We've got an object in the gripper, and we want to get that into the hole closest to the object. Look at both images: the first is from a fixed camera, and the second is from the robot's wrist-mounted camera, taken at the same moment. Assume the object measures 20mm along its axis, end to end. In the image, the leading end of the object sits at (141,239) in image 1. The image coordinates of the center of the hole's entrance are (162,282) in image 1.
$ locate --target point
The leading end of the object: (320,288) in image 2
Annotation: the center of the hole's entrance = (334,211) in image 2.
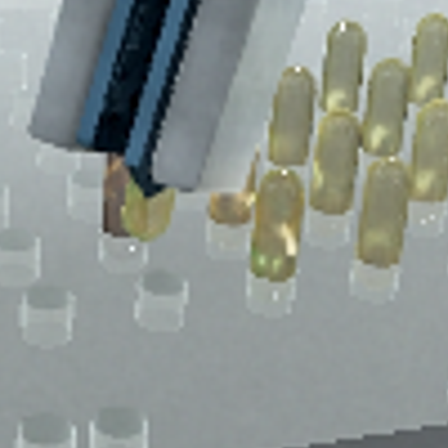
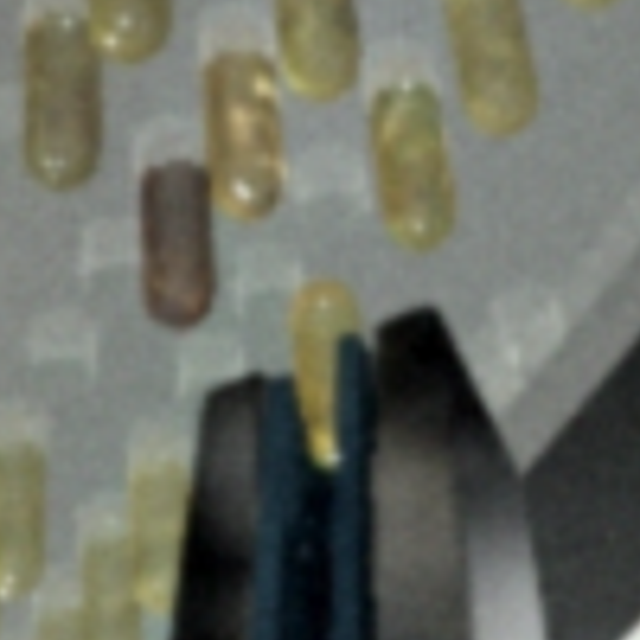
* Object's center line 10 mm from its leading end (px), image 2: (332,374)
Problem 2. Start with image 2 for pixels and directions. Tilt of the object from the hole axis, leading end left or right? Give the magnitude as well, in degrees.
1° left
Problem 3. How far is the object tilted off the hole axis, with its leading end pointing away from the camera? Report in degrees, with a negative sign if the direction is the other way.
9
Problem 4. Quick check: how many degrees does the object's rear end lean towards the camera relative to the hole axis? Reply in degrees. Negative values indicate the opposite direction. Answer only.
9
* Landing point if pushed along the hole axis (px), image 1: (139,282)
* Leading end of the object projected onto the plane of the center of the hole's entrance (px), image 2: (314,229)
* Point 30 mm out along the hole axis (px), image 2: (368,512)
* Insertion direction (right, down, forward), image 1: [-0.07, 0.84, 0.54]
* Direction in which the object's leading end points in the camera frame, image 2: [-0.15, -0.55, 0.82]
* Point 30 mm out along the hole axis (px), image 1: (178,64)
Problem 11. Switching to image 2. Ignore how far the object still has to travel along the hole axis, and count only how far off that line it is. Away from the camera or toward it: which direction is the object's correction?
Toward the camera.
